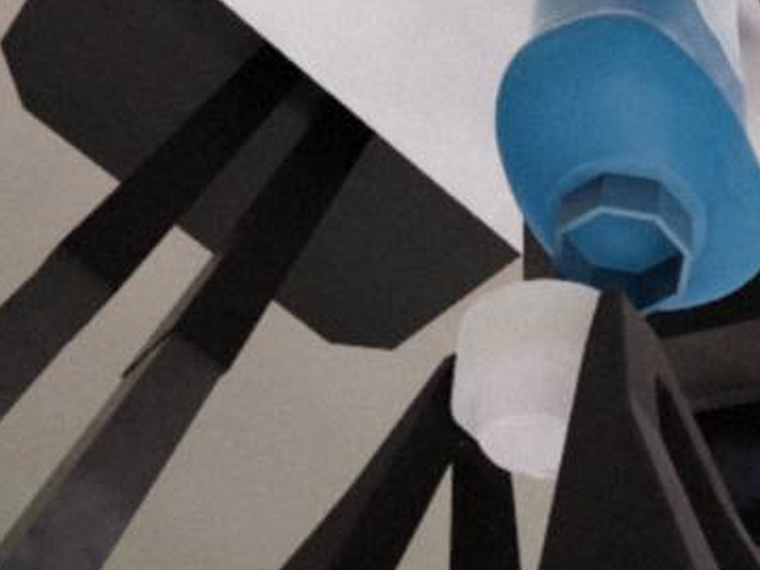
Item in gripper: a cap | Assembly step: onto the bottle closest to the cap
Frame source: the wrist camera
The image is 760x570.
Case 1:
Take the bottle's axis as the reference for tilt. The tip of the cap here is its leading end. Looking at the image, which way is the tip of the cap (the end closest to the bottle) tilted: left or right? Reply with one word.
left

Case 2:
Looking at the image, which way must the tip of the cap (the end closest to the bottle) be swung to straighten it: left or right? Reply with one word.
right

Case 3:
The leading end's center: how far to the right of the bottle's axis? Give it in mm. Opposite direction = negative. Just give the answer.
-11.5

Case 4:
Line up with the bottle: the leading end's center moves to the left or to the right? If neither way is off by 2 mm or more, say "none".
Right

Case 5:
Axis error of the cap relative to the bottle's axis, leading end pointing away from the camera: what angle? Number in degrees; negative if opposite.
-7

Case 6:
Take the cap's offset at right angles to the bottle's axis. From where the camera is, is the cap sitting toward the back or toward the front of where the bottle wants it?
back

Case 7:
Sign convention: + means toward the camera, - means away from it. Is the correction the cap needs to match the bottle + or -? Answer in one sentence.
The correction is +.

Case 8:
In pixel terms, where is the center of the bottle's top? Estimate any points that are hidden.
(619, 264)

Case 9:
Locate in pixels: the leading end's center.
(545, 336)

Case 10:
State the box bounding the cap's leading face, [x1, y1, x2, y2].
[458, 279, 632, 387]

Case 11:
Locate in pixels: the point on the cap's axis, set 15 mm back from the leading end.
(548, 415)

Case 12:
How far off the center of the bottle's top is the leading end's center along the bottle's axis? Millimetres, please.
8.6 mm

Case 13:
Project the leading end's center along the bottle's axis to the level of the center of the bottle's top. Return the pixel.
(552, 302)
